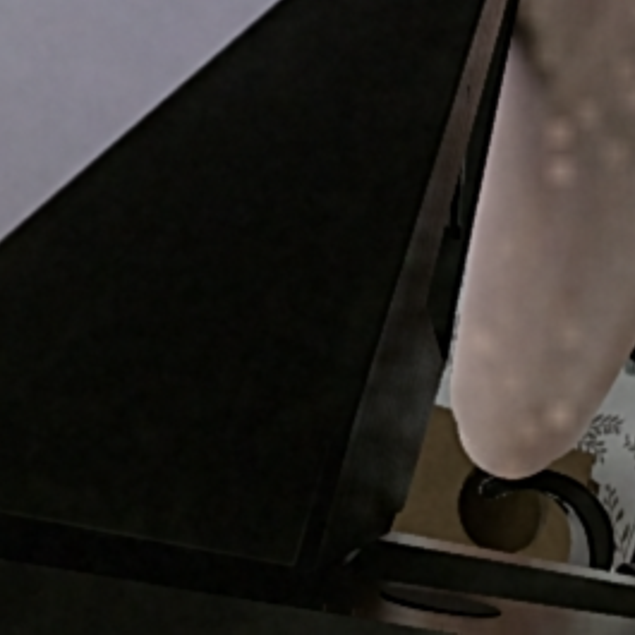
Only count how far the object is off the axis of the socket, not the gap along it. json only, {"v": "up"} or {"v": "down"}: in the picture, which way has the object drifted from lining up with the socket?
{"v": "down"}
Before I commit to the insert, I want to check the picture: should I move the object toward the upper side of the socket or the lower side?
Move it toward the upper side in the picture.
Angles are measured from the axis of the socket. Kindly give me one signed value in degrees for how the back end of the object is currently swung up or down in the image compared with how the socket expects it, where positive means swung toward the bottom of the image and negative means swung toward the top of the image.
-6.4°
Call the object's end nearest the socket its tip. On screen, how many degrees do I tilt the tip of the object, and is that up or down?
6.4°, up
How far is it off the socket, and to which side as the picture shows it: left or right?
17 mm to the left
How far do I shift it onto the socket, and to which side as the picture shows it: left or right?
17 mm to the right
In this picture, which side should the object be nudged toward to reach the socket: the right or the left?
It should be nudged toward the right.
